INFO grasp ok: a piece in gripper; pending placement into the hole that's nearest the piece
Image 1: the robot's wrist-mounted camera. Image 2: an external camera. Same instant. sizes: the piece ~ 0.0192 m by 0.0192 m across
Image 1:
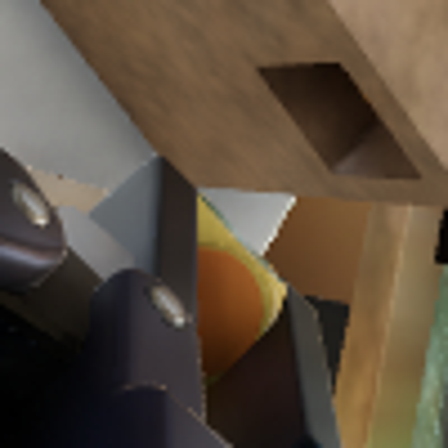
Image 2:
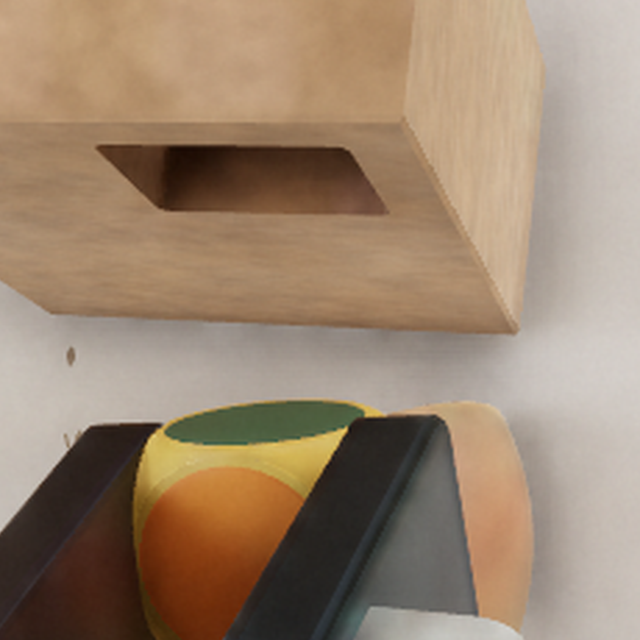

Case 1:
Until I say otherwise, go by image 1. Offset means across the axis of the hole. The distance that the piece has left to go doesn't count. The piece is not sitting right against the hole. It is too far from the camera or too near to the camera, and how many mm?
Too far from the camera, by 5.3 mm.
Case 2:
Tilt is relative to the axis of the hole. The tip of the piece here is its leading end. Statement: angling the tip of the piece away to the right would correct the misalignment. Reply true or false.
false
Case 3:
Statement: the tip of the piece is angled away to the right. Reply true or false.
true
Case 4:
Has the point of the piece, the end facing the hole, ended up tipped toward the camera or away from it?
Toward the camera
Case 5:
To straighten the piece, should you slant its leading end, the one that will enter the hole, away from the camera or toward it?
away
